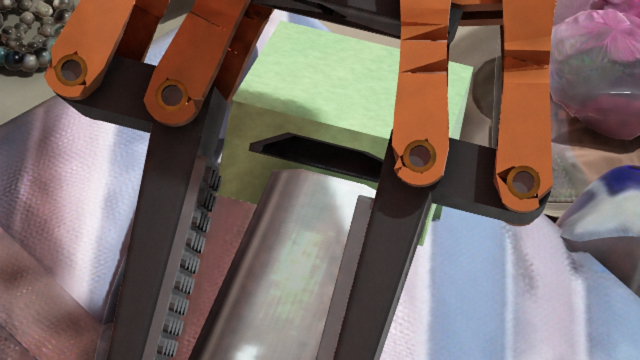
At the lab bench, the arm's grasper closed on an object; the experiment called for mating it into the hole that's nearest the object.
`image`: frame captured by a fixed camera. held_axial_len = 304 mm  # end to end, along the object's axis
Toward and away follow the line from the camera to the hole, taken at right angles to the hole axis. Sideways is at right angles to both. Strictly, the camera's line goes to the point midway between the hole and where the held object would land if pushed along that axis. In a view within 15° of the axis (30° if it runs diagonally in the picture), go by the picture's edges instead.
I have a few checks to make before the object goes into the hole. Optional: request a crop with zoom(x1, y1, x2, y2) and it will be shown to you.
zoom(150, 50, 460, 360)
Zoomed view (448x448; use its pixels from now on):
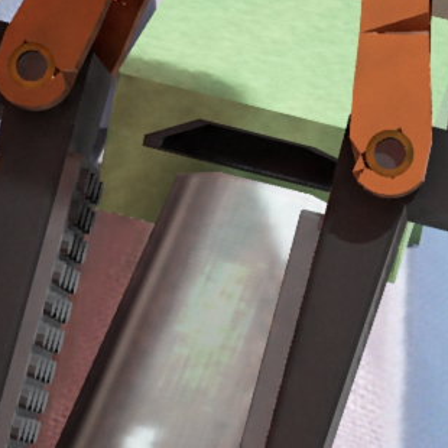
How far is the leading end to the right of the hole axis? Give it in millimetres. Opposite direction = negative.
3.8
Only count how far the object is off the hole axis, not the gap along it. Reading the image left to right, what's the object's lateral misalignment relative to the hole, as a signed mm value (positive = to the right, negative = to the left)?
+3.8 mm
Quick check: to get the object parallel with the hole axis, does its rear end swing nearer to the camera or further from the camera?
nearer
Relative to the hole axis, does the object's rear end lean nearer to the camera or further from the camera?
further
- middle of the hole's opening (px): [263, 155]
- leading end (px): [272, 193]
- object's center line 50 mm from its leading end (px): [203, 368]
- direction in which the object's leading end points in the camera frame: [0.21, -0.51, 0.84]
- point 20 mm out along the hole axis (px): [241, 202]
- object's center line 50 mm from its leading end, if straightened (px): [213, 326]
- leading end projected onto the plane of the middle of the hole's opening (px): [286, 160]
